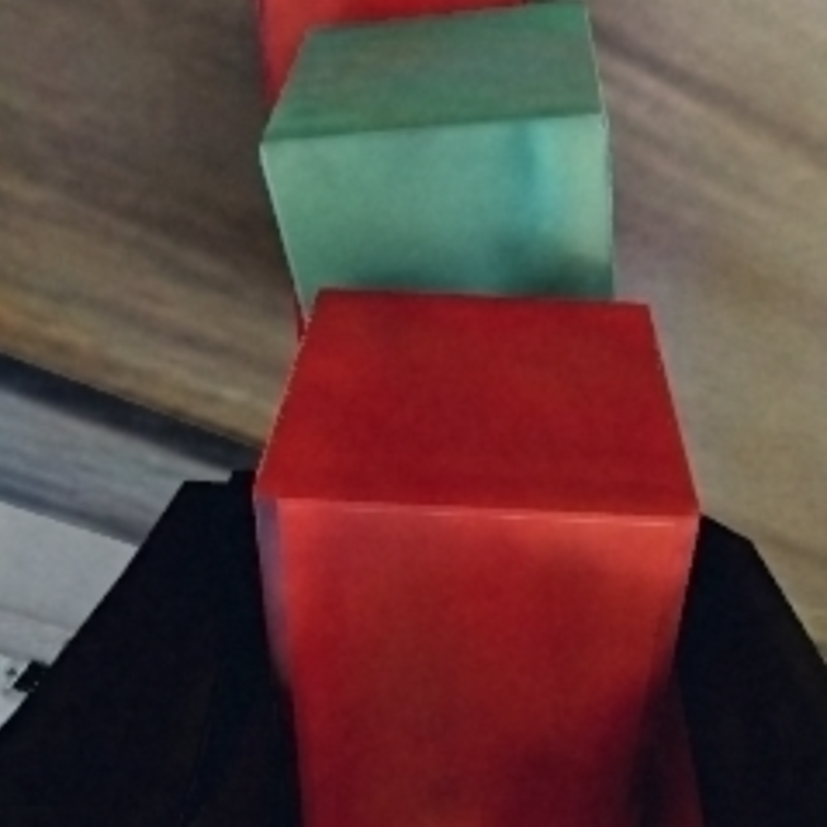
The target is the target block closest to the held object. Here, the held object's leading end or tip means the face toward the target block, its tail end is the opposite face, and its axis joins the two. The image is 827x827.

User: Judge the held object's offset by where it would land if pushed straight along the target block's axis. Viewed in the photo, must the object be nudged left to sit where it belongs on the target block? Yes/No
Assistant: Yes

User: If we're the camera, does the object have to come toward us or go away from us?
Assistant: toward us

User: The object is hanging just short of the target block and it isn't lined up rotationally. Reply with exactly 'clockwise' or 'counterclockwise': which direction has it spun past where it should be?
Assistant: clockwise

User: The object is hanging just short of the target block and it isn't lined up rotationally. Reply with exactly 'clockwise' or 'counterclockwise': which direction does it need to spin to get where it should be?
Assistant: counterclockwise

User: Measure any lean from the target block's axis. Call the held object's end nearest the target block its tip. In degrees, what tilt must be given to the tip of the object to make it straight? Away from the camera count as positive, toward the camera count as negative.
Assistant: -7.6°
